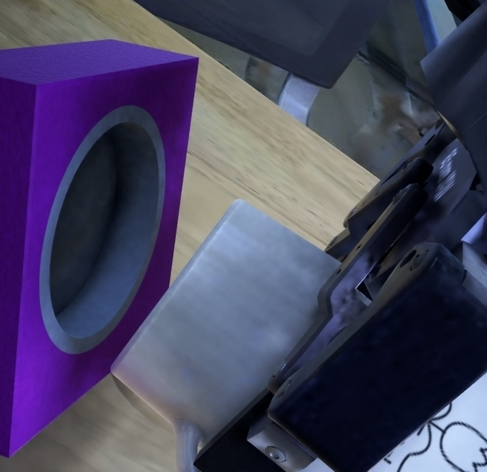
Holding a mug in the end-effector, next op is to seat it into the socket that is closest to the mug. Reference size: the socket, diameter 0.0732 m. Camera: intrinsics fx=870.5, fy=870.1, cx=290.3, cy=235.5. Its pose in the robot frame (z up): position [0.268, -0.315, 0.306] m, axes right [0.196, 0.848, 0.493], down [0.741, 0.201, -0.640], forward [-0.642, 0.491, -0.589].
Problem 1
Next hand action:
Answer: Tilt the mug's back end 21 degrees toward the top of the picture and 19 degrees nearer to the camera, pivoting on its leading end. Move the mug 10.6 mm toward the top of the picture and 2.0 mm further from the camera. Then push it straight in.
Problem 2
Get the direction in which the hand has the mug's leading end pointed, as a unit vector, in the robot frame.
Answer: [-0.55, -0.83, 0.03]
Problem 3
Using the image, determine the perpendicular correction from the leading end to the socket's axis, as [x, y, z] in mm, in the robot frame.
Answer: [-8.5, 2.0, 6.4]
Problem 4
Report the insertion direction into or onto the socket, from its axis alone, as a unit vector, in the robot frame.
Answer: [-0.51, -0.74, -0.45]
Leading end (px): (173, 281)
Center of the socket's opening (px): (110, 230)
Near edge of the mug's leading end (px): (162, 296)
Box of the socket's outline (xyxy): [49, 122, 158, 337]
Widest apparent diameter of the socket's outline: 223 px
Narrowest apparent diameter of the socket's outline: 94 px
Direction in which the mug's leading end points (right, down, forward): [-0.80, -0.60, -0.07]
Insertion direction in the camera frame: [-0.94, -0.24, 0.22]
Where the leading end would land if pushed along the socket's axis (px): (98, 261)
